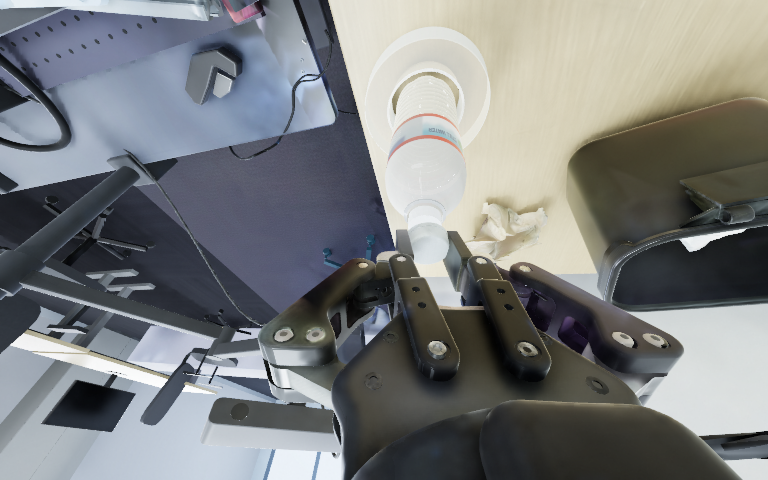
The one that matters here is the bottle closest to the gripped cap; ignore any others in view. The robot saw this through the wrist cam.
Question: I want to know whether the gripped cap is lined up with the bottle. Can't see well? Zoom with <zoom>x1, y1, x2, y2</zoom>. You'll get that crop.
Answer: <zoom>380, 190, 480, 290</zoom>
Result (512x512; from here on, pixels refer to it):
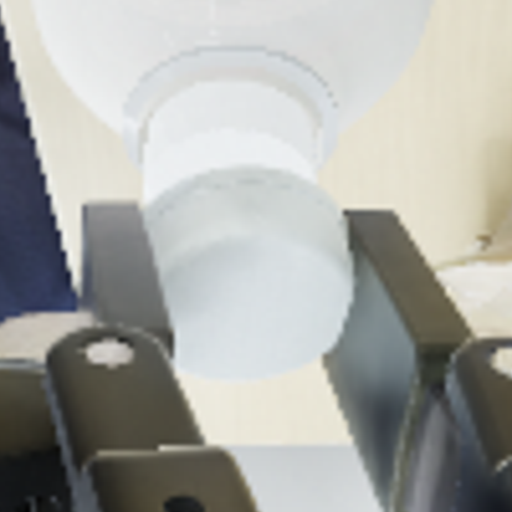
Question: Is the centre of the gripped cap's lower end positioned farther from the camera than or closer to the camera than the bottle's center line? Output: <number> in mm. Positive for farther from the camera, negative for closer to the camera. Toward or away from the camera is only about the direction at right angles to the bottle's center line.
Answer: 1.5
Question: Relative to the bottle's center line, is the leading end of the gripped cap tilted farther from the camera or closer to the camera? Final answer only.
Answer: Farther
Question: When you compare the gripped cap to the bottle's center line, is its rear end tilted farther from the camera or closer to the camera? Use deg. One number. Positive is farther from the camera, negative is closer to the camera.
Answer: -5
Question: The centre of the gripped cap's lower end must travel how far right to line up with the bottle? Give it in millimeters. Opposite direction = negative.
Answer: -1.0
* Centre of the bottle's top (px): x=228, y=190
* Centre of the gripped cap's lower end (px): x=235, y=248
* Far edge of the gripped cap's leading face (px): x=236, y=323
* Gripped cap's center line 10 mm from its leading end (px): x=244, y=305
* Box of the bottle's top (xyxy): [143, 129, 314, 245]
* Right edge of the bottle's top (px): x=315, y=190
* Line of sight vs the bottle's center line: 47°
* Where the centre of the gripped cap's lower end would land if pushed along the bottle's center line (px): x=235, y=198
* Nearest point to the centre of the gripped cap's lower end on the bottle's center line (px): x=227, y=240
